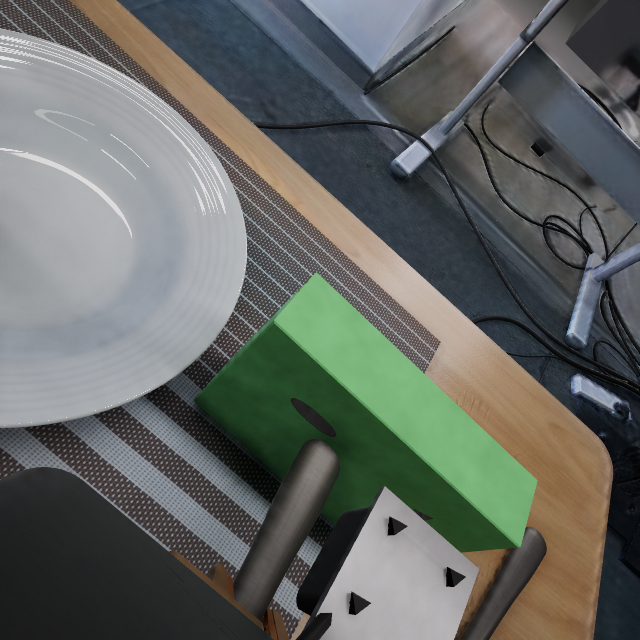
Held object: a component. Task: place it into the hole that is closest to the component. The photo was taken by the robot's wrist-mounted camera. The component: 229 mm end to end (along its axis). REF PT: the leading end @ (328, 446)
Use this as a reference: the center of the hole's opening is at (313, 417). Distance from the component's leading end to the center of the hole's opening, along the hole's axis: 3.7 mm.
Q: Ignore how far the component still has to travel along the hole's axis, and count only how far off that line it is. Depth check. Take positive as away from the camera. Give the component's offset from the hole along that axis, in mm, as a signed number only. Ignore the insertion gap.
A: +6
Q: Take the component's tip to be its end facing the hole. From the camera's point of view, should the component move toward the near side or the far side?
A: Toward the near side.
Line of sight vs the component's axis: 51 degrees
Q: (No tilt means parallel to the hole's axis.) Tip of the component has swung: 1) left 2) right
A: 1
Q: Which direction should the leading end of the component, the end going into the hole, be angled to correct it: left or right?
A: right
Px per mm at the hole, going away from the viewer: 1.2
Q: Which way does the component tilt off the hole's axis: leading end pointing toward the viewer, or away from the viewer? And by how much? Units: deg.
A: 10 degrees away
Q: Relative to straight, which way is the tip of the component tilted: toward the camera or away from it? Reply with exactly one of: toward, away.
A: away
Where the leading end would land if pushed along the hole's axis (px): (332, 439)
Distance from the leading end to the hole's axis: 13 mm
